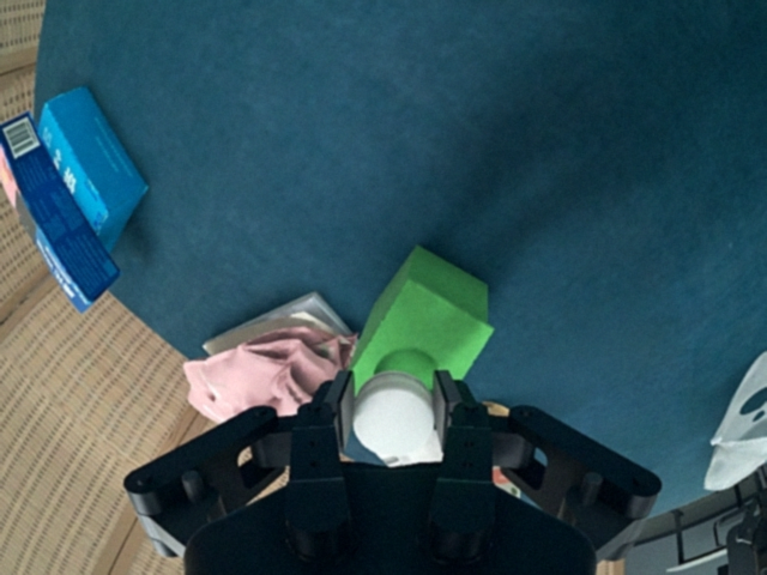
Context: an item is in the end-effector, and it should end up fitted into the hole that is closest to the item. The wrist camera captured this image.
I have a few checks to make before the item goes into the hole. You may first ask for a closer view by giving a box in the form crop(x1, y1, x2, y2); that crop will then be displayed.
crop(320, 280, 510, 470)
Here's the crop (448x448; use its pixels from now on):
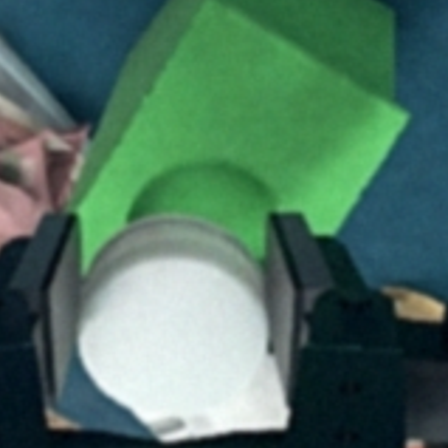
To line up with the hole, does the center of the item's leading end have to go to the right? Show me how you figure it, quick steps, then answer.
Leading end at (173, 298), hole at (204, 234)
Gap along the axis ≈ 31.4 mm
Pushed straight in, it lands at (173, 242)
Its miss has a component of 31.9 px to the left
Scale that way ≈ 4.09 px/mm
Offset = 31.9 / 4.09 = 7.8 mm
So: yes
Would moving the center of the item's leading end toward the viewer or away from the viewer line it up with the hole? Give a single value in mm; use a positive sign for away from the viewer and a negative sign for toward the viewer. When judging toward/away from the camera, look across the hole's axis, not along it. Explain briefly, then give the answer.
Leading end at (173, 298), hole at (204, 234)
Gap along the axis ≈ 31.4 mm
Pushed straight in, it lands at (173, 242)
Its miss has a component of 5.6 px away from the viewer
Scale that way ≈ 3.78 px/mm
Offset = 5.6 / 3.78 = 1.5 mm
So: -1.5
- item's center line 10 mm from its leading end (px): (173, 320)
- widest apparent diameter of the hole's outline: 161 px
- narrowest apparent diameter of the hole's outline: 147 px
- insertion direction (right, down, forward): [0.03, -0.10, 0.99]
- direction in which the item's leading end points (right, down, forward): [0.03, -0.09, 1.00]
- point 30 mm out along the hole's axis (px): (210, 286)
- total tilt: 0 deg
